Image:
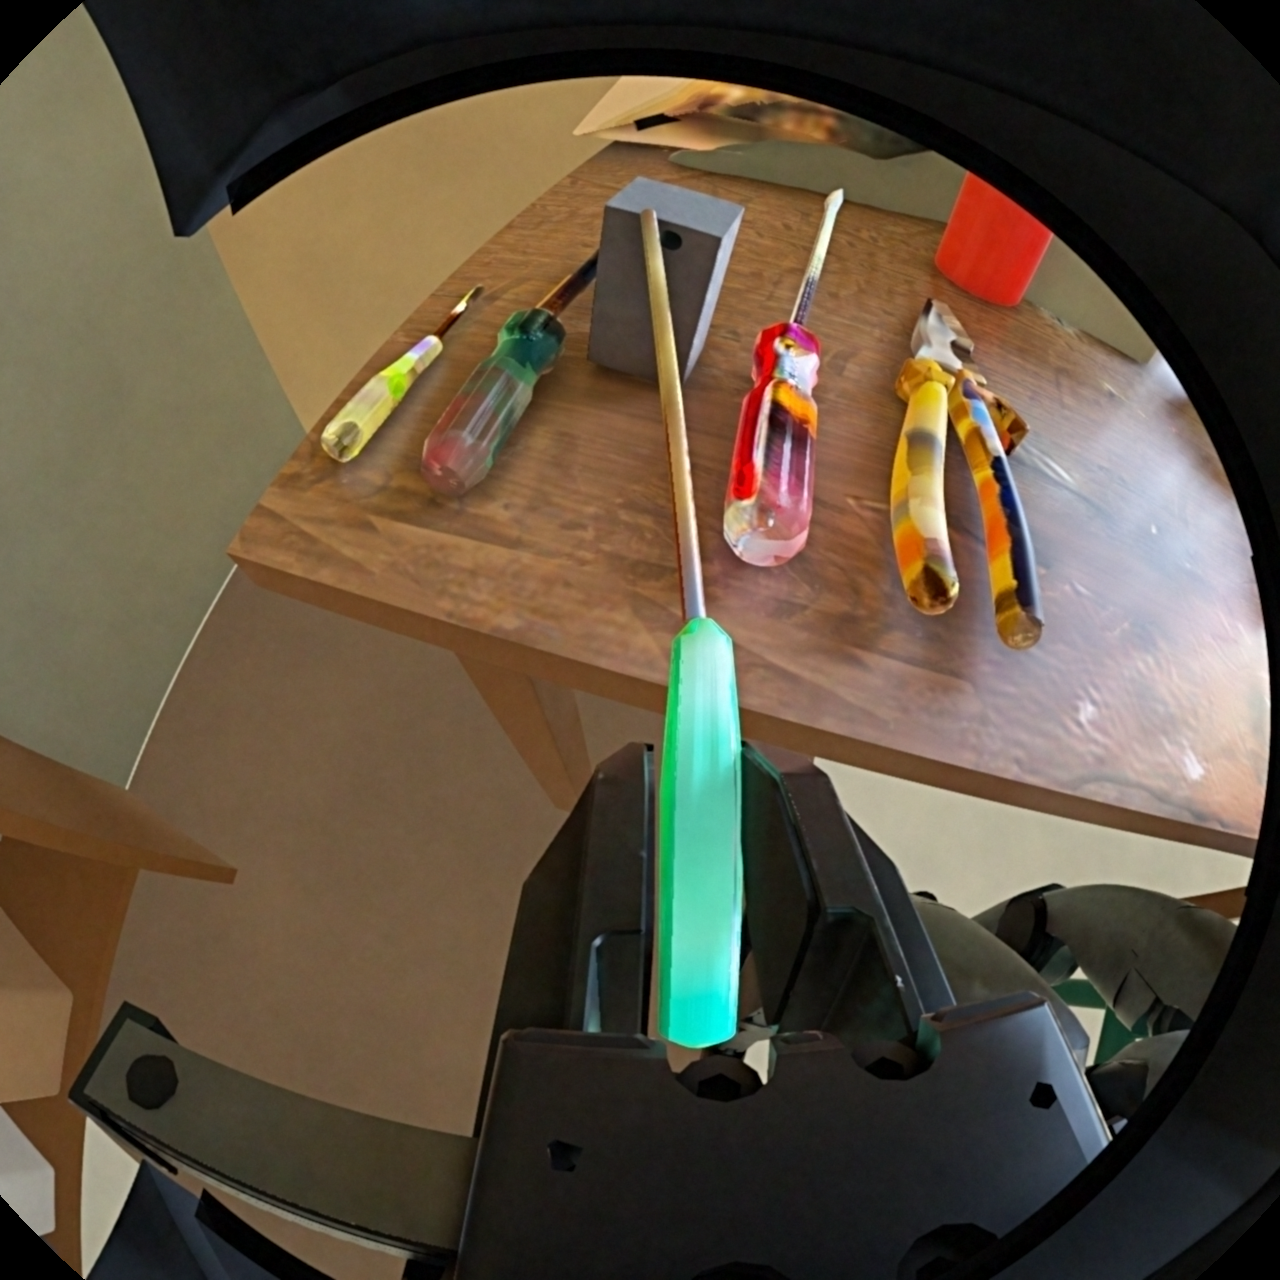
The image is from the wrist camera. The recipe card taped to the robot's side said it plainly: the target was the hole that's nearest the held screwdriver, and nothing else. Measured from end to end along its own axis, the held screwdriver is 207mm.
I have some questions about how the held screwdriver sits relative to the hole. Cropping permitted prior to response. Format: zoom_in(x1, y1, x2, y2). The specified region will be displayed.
zoom_in(570, 150, 720, 300)
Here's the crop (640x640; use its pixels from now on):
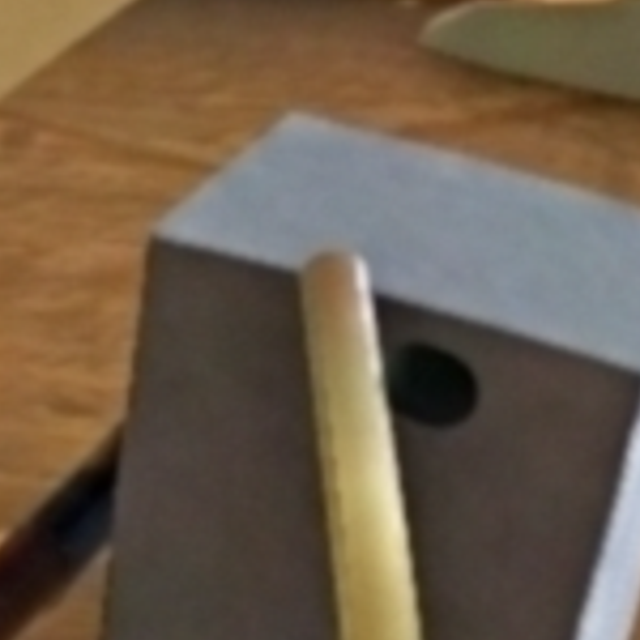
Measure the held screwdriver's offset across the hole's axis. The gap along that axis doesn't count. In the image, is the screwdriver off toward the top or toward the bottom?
Top
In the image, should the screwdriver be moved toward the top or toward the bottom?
Bottom
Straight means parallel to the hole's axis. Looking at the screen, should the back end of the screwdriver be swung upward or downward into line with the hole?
upward
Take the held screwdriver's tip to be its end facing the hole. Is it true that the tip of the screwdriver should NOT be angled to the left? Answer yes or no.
yes
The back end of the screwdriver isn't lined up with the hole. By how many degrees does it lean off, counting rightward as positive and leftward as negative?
+20°
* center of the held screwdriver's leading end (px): (333, 271)
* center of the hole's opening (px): (427, 385)
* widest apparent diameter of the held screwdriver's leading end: 65 px
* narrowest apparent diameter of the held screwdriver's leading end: 48 px
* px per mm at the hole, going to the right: 13.3
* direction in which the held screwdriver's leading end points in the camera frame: [-0.01, -0.96, 0.26]
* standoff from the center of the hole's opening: 3.1 mm
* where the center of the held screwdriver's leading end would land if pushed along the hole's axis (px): (347, 257)
